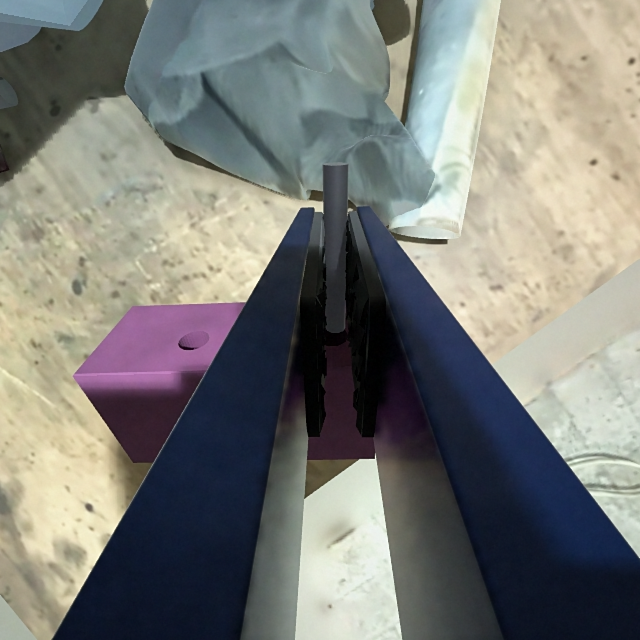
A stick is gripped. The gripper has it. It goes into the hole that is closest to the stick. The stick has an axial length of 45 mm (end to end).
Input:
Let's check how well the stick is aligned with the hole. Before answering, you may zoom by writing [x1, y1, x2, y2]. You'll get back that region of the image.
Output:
[250, 220, 430, 400]
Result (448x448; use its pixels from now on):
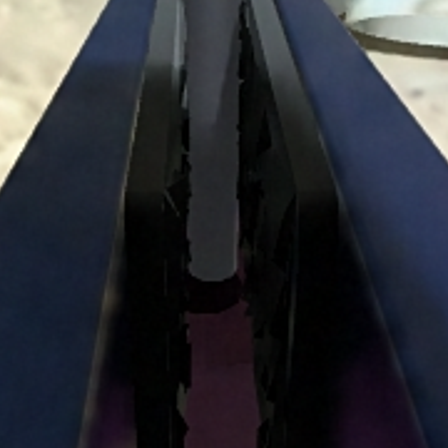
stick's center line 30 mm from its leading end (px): (212, 22)
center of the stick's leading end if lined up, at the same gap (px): (205, 284)

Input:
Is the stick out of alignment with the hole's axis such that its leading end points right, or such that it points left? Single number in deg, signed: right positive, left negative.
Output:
-1

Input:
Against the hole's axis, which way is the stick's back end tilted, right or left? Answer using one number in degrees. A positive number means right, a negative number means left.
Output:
1
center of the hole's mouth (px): (205, 288)
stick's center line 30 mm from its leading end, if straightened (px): (205, 29)

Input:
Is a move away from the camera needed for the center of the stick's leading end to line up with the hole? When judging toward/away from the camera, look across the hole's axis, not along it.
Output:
no

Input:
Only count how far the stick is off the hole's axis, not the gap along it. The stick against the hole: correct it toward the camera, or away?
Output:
toward the camera

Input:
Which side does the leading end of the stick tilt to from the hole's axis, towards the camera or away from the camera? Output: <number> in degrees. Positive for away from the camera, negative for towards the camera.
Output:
-4
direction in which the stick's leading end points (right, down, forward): [0.02, 0.85, 0.53]
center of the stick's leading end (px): (212, 267)
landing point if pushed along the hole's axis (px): (212, 272)

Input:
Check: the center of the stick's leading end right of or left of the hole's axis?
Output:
right
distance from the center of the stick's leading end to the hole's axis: 3 mm
